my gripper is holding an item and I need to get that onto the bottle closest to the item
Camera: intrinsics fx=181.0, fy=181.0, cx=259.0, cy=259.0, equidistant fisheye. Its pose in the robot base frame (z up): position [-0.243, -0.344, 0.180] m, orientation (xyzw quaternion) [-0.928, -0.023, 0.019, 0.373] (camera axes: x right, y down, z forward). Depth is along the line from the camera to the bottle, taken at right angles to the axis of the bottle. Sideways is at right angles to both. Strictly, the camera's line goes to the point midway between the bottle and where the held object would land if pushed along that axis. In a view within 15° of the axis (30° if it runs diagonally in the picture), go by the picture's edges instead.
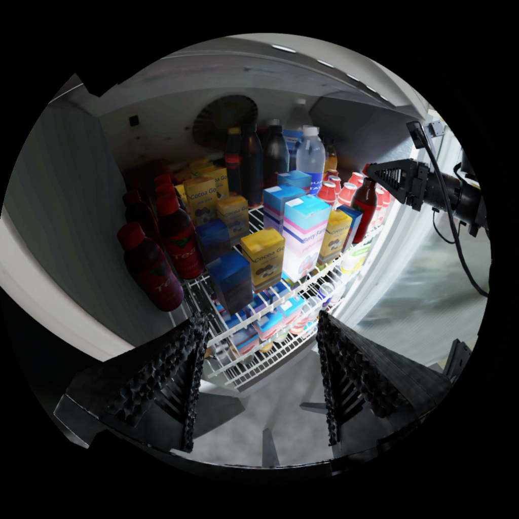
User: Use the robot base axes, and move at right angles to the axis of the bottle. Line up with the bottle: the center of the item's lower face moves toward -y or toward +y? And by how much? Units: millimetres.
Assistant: Unclear from this view: somewhere between 7.0 mm -y and 6.0 mm +y. A closer look or another angle would help.

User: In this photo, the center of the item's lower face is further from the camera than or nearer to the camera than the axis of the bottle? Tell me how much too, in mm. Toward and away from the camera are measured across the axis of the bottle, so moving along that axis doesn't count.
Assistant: Hard to tell from this view: somewhere between 25.0 mm nearer and 5.0 mm further. A closer look or another angle would help.

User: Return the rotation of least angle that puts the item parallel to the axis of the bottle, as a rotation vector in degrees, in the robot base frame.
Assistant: [-7, -8, 0]

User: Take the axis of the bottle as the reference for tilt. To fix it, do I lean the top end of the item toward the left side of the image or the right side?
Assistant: Left side

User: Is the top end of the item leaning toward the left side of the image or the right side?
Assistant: Right side

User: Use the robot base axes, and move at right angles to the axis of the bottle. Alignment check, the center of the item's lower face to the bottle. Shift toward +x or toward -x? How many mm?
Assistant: 4.7 mm +x

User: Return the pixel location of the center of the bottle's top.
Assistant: [370, 179]

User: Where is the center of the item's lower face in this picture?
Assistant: [369, 175]

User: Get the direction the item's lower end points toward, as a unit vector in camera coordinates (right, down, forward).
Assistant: [-0.11, 0.59, 0.80]

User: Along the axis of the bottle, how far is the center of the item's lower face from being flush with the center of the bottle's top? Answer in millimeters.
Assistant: 8.2 mm

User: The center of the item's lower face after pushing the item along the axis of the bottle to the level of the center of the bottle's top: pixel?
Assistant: [368, 179]
